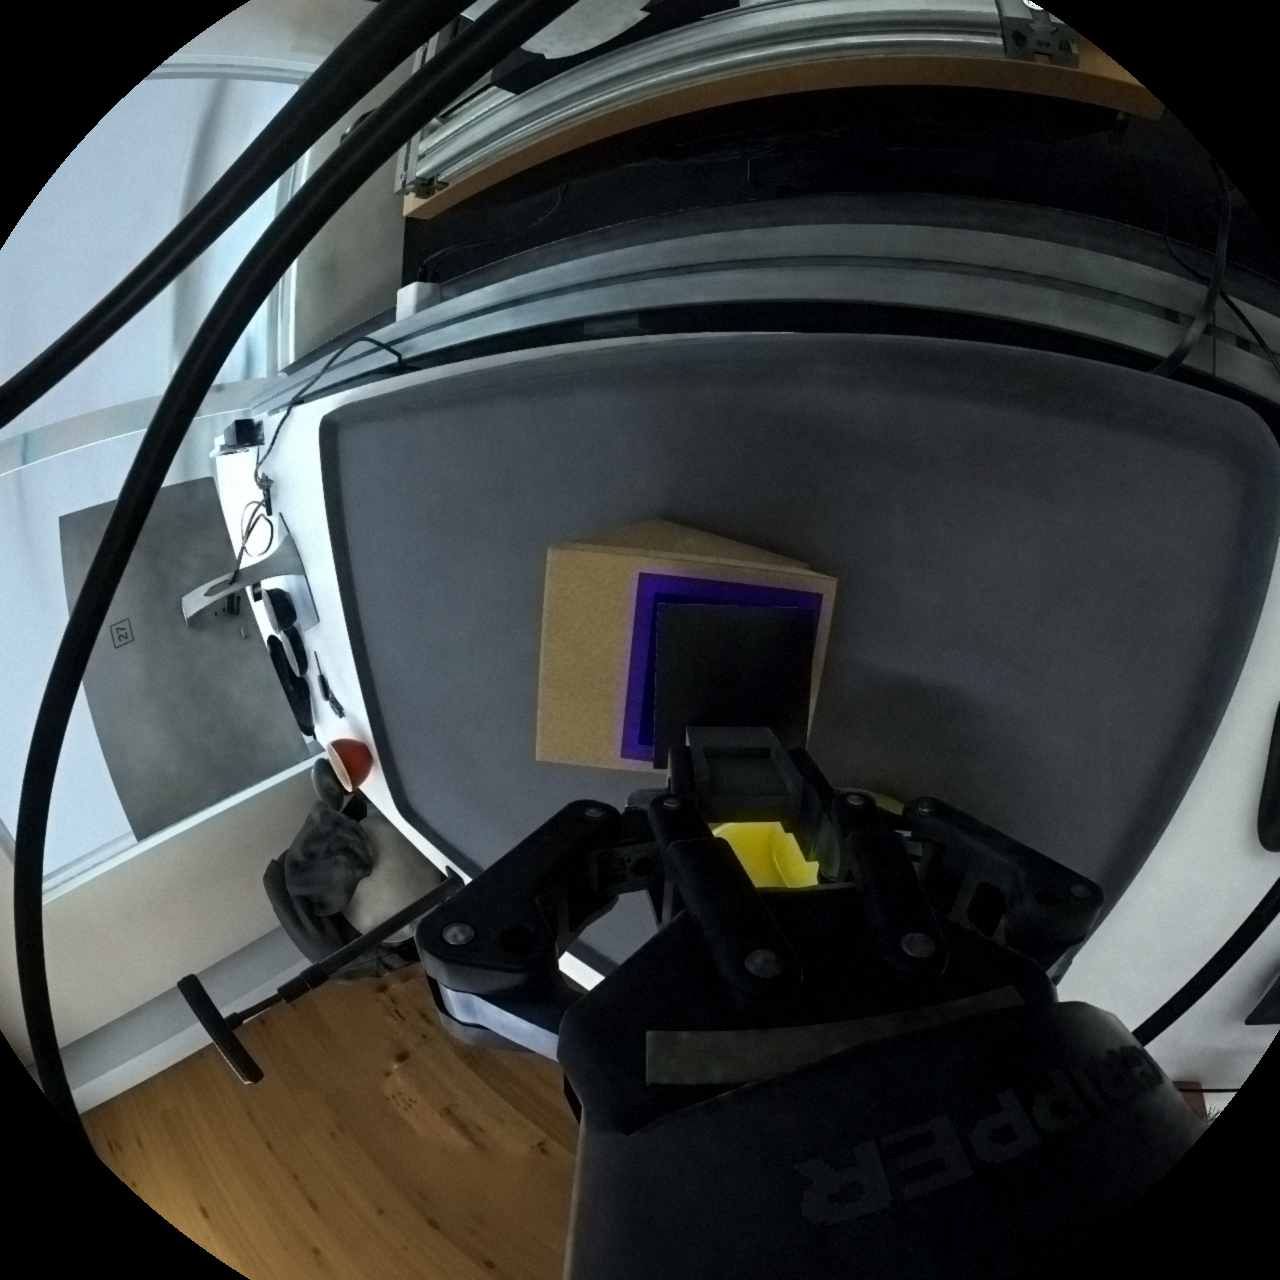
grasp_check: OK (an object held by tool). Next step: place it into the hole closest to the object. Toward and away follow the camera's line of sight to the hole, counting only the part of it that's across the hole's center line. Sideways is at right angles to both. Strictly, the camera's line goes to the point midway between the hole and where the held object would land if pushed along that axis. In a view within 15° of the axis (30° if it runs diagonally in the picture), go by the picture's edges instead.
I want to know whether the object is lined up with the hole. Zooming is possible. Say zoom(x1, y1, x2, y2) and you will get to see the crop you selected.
zoom(600, 510, 900, 810)
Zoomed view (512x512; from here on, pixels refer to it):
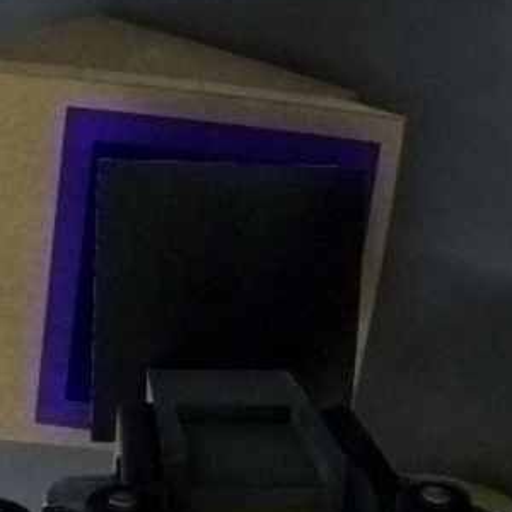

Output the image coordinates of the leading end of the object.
(226, 301)

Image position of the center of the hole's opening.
(206, 288)

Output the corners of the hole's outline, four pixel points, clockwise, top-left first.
(93, 140), (350, 169), (304, 419), (64, 401)

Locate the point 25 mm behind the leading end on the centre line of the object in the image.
(245, 333)

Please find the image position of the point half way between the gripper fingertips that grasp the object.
(231, 446)

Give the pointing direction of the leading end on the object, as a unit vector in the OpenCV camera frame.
[0.03, -0.16, 0.99]

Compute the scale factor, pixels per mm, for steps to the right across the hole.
4.3

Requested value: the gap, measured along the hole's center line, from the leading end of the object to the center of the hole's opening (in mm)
14

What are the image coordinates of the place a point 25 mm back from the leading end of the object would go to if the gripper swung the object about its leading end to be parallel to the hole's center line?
(249, 341)

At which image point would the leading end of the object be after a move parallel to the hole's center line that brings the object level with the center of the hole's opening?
(216, 283)

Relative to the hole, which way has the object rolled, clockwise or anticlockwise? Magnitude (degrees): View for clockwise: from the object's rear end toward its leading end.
5° anticlockwise

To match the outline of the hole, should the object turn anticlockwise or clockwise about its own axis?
clockwise

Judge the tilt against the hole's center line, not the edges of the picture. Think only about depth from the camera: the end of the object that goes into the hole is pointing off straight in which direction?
Away from the camera

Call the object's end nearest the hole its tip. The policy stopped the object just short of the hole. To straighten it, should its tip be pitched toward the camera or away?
Its tip should be pitched toward the camera.
